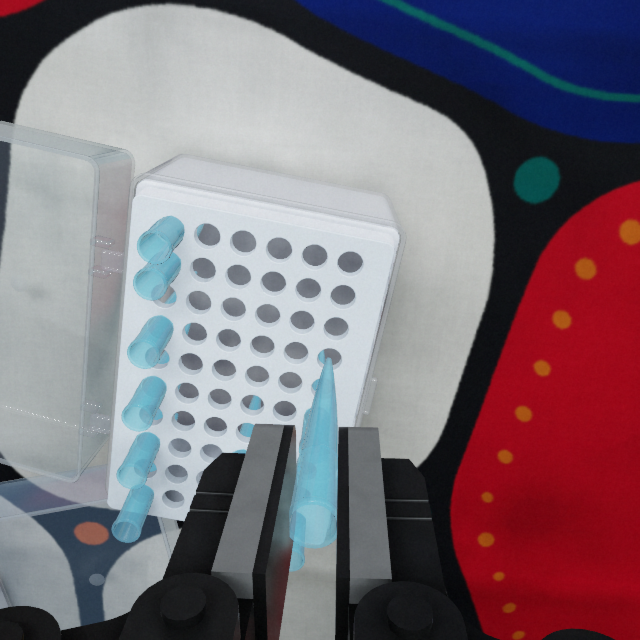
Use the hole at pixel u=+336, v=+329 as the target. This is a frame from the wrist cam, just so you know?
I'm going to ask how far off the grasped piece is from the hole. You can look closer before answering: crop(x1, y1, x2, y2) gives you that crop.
crop(240, 250, 410, 420)
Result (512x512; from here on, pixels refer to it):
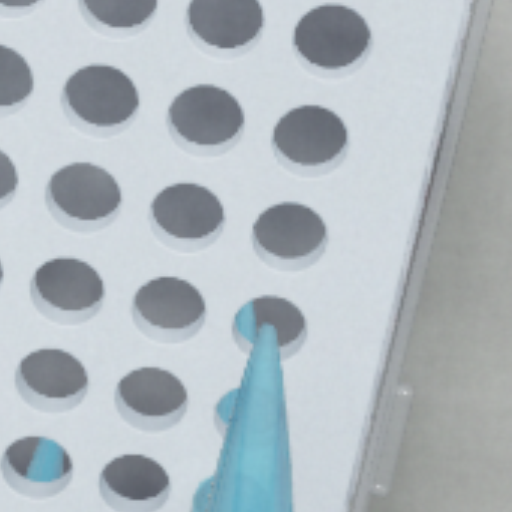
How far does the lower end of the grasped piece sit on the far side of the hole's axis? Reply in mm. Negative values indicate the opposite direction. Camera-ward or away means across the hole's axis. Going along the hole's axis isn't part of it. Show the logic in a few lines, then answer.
Leading end at (267, 331), hole at (289, 238)
Gap along the axis ≈ 29.4 mm
Pushed straight in, it lands at (275, 204)
Its miss has a component of 33.6 px nearer to the camera
Scale that way ≈ 9.17 px/mm
Offset = 33.6 / 9.17 = 3.7 mm
Final answer: -3.7
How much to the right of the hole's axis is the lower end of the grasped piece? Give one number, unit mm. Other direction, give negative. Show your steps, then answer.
Leading end at (267, 331), hole at (289, 238)
Gap along the axis ≈ 29.4 mm
Pushed straight in, it lands at (275, 204)
Its miss has a component of 16.0 px to the left
Scale that way ≈ 9.94 px/mm
Offset = 16.0 / 9.94 = 1.6 mm
Final answer: -1.6
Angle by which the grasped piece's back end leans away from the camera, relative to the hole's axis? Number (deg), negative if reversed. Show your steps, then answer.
If it were straight, the grasped piece would be seen about 26° from end-on
It's seen about 22° from end-on
Its back end leans 26 - 22 = 4° nearer to the camera, so its leading end points further from the camera
Final answer: -4
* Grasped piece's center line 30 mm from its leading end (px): (252, 487)
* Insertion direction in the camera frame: [0.04, -0.38, 0.92]
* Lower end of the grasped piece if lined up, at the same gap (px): (284, 370)
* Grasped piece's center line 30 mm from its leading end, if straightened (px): (256, 509)
